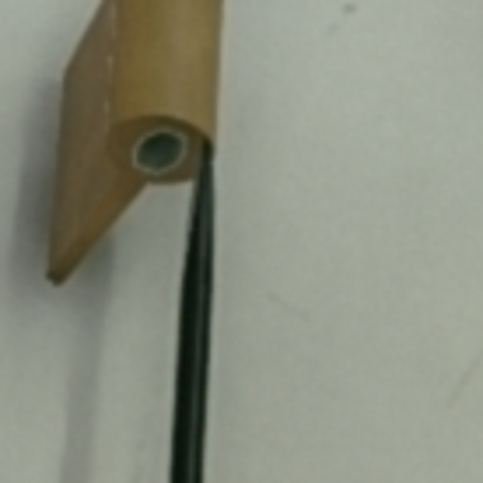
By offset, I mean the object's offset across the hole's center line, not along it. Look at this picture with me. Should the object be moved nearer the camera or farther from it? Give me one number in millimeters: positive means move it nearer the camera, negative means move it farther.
-3.9 mm

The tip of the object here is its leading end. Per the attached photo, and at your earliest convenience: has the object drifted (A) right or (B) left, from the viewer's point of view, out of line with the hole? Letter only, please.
A

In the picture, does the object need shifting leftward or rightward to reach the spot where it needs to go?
It needs shifting leftward.
